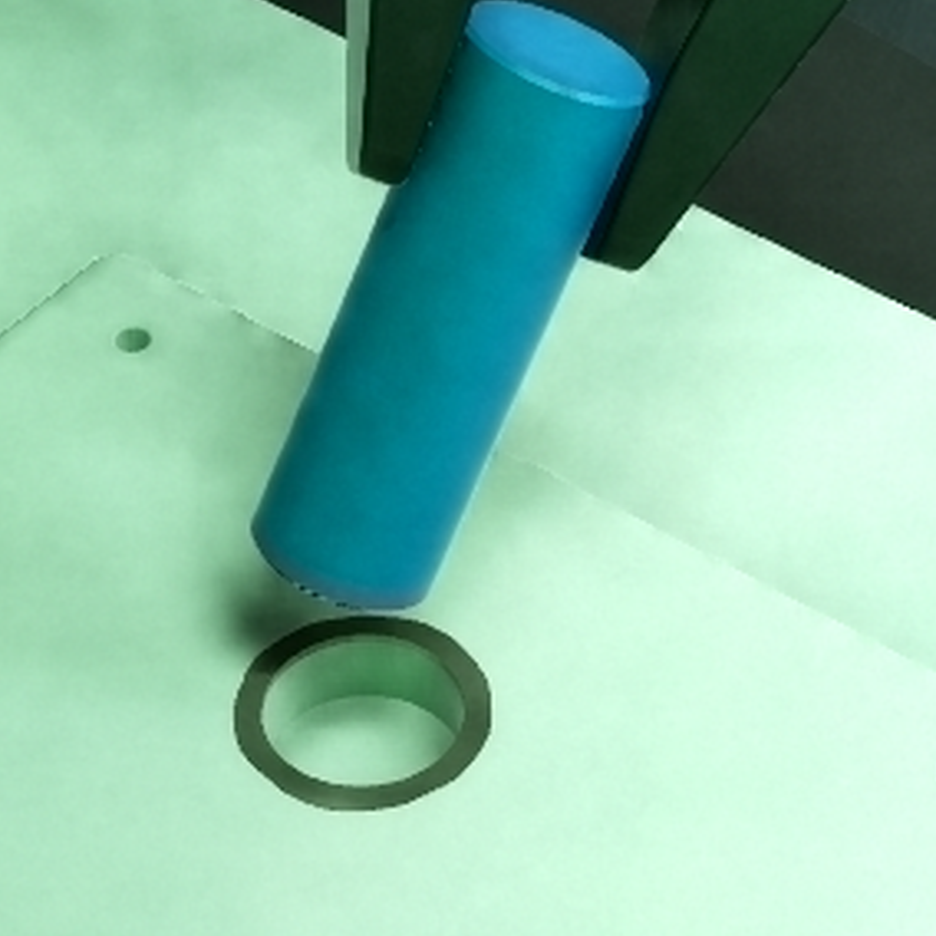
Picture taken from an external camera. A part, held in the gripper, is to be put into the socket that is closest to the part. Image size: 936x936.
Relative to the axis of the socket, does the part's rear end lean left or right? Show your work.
Lower end at x=340, y=558
30 mm back along its center line: x=469, y=257
If it were straight, that would be at x=332, y=291
The difference has a component of 139.8 px right
At about 12.78 px/mm, that's 139.8 / 12.78 = 10.9 mm
Its rear end leans asin(10.9 / 30) = 21° that way, so its lower end points left
So: right

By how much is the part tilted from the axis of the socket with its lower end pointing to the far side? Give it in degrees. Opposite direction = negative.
-15

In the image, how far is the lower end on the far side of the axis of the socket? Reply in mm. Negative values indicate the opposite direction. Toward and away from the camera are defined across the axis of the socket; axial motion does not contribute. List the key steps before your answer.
Lower end at x=340, y=558, socket at x=363, y=708
Gap along the axis ≈ 12.3 mm
Pushed straight in, it lands at x=343, y=657
Its miss has a component of 52.1 px to the far side
Scale that way ≈ 8.72 px/mm
Offset = 52.1 / 8.72 = 6.0 mm
So: +6.0

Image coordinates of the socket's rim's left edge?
x=260, y=712

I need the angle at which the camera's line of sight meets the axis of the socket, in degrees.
41°

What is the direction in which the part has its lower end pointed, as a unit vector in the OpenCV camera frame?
[-0.41, 0.82, 0.40]

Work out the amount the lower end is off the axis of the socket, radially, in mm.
6.2 mm
